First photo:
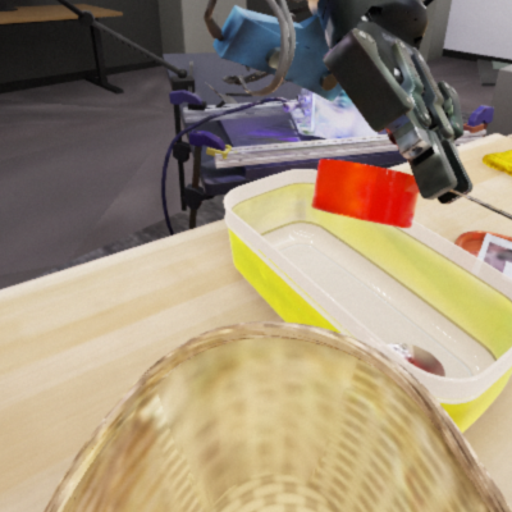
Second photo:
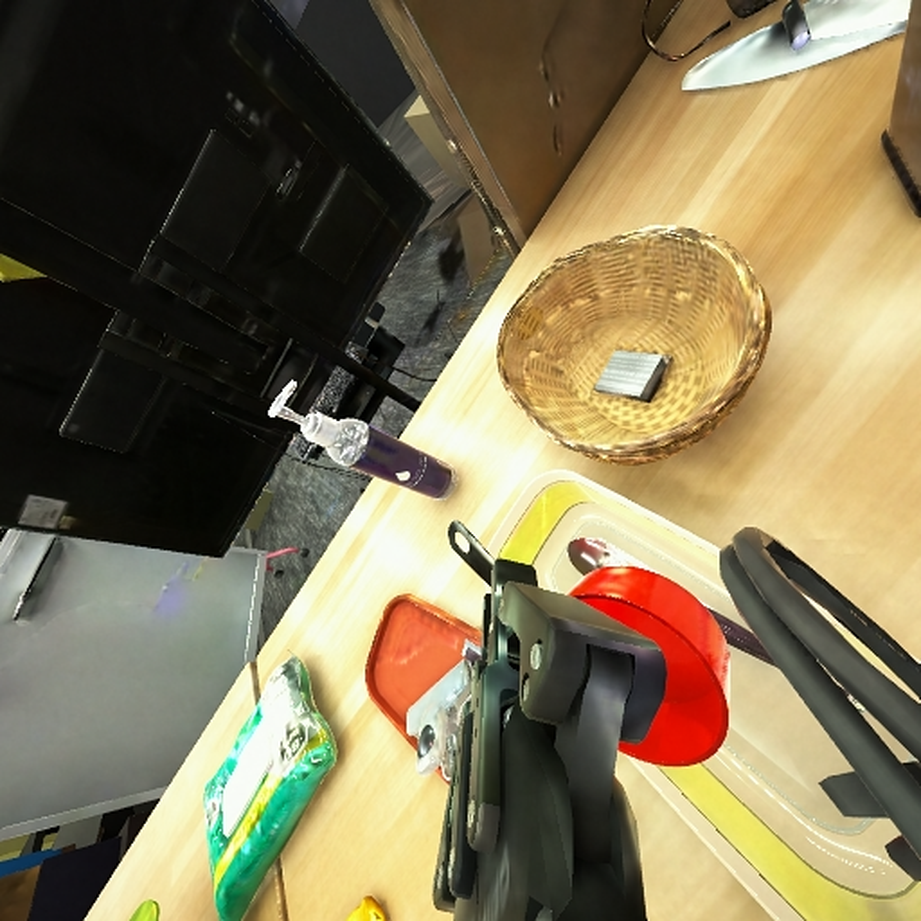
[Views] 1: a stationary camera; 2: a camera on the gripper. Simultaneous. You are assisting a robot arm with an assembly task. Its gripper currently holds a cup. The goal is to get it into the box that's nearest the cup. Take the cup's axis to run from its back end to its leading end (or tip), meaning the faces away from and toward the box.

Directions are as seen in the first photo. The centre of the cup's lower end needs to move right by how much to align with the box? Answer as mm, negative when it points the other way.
0

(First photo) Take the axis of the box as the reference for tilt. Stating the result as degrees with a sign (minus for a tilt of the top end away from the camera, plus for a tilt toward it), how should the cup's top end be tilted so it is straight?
+30°

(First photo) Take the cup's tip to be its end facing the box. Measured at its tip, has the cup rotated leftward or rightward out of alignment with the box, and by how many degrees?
Leftward, 4°

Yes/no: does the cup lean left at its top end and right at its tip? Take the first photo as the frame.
no

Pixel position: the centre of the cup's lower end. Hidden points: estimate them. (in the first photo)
[360, 218]

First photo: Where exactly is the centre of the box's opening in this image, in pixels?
[356, 241]

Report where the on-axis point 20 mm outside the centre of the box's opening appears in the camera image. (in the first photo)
[359, 218]

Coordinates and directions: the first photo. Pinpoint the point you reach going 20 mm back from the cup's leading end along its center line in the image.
[365, 190]

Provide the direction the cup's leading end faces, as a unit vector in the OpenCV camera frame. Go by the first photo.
[-0.20, 0.98, -0.07]

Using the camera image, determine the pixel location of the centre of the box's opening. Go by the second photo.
[651, 633]

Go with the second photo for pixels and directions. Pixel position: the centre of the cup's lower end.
[639, 632]

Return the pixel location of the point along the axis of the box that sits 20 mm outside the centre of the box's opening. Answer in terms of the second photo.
[640, 633]

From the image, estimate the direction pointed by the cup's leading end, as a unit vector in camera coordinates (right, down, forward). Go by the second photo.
[0.63, -0.18, 0.76]

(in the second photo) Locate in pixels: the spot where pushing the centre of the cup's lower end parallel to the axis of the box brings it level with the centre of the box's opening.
[650, 632]

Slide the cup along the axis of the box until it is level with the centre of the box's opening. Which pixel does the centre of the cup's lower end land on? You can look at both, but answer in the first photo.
[357, 241]
